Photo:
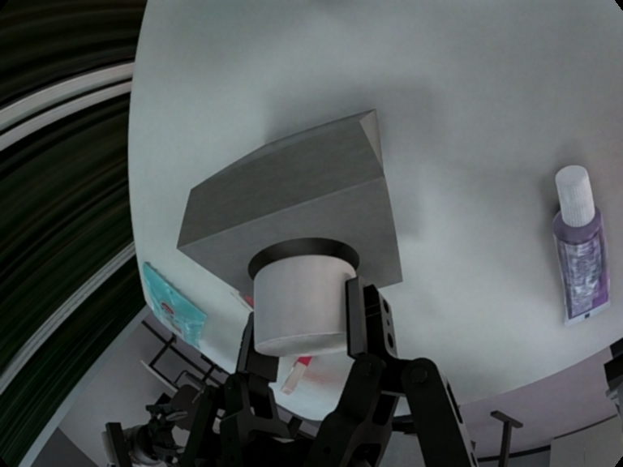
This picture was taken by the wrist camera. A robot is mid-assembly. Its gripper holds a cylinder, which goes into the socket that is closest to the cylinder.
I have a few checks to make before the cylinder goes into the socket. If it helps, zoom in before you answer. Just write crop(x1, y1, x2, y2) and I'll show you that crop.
crop(230, 200, 420, 390)
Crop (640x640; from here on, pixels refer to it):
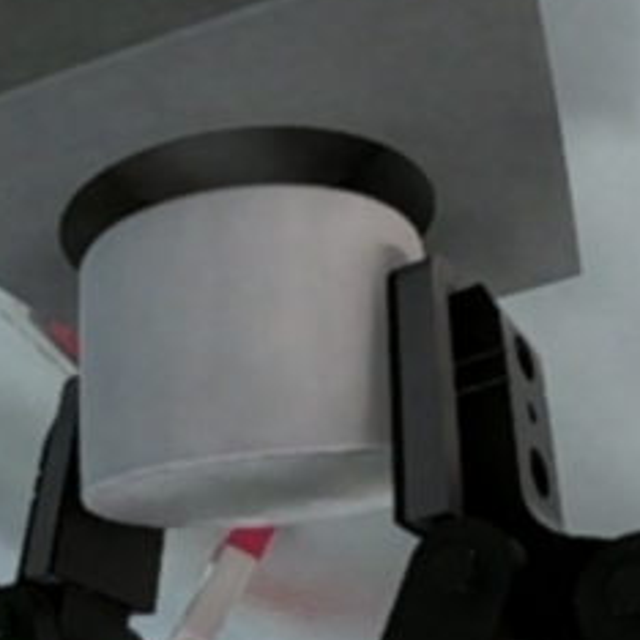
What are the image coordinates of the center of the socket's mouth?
[249, 236]
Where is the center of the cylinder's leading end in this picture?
[251, 268]
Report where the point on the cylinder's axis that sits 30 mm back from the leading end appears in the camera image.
[268, 452]
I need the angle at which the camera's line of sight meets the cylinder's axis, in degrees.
64.6 degrees
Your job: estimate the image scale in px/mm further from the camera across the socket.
3.0
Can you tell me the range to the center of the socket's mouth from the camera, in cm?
13.9 cm
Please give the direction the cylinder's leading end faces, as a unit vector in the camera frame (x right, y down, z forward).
[-0.09, -0.81, 0.58]
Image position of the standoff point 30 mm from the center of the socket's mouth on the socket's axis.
[268, 421]
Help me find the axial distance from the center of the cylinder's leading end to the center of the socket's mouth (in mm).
3 mm
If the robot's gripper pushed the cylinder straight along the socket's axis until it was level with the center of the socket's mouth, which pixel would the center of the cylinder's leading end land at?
[249, 250]
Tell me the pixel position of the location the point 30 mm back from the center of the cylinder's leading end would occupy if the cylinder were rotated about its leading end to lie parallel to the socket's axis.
[271, 451]
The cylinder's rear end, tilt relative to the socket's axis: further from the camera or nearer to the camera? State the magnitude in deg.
Further, 0.8 degrees
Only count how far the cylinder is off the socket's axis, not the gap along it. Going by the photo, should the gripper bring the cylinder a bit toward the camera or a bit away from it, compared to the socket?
A bit toward the camera, 5 mm.
